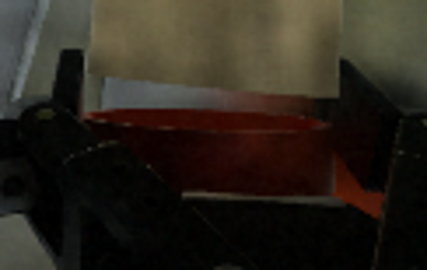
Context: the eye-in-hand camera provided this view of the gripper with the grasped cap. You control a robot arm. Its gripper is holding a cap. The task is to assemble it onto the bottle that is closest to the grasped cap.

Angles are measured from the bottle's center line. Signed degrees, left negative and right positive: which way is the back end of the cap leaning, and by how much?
+4°
